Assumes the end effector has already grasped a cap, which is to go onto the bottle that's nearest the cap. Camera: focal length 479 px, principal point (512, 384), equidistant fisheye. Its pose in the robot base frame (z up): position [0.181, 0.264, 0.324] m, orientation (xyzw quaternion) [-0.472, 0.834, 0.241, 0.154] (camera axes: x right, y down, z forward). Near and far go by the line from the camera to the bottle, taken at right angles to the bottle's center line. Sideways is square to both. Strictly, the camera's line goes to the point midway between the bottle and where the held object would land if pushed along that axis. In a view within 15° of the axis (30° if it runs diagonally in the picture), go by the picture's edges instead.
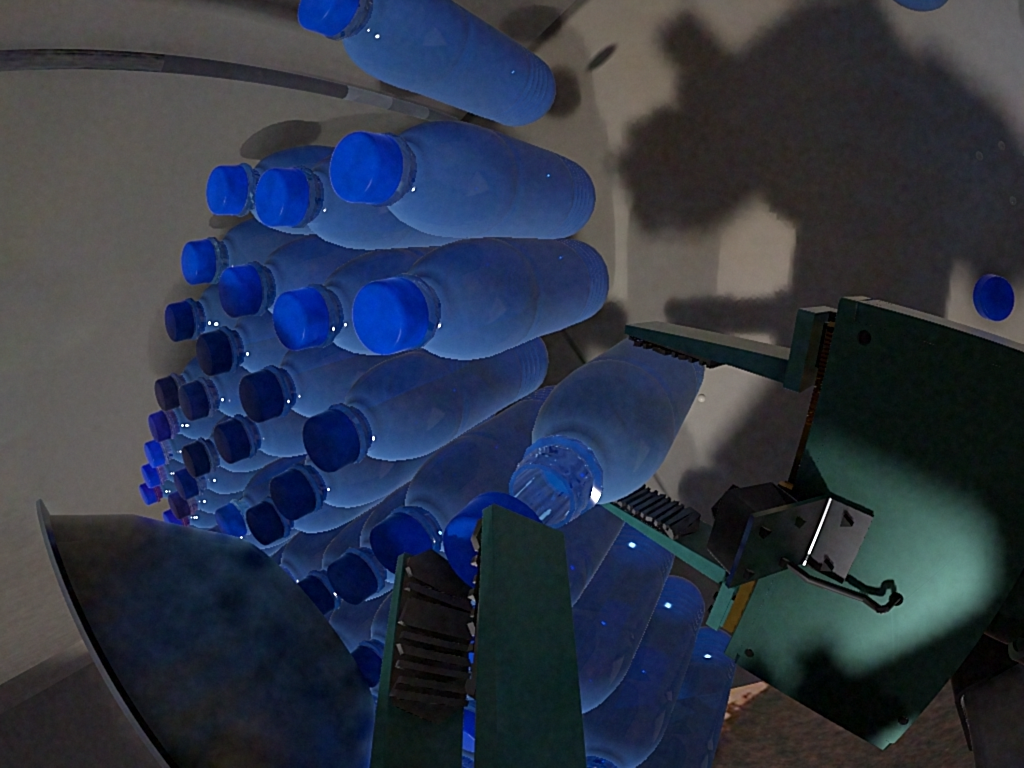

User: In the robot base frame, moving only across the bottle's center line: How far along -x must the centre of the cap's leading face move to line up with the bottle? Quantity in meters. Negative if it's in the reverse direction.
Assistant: -0.002
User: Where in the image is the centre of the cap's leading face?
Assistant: (505, 534)
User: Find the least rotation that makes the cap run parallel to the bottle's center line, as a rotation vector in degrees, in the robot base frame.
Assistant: [1, 0, 0]
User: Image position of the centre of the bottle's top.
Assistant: (540, 497)
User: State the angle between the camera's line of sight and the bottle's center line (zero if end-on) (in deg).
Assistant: 39
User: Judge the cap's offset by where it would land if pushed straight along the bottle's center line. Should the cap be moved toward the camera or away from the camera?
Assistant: toward the camera
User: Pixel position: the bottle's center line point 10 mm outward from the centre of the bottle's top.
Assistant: (526, 511)
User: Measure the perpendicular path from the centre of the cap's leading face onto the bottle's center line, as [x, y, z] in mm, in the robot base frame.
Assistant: [1.7, -3.1, 0.0]
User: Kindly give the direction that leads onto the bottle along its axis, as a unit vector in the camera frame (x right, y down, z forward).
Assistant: [0.49, -0.26, 0.84]
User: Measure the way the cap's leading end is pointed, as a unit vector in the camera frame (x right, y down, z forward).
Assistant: [0.49, -0.27, 0.83]
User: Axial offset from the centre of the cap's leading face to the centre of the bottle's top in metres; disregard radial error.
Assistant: 0.020 m
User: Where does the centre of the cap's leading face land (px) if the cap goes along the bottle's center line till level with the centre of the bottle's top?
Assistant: (536, 504)
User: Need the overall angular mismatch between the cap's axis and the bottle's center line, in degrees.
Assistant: 1
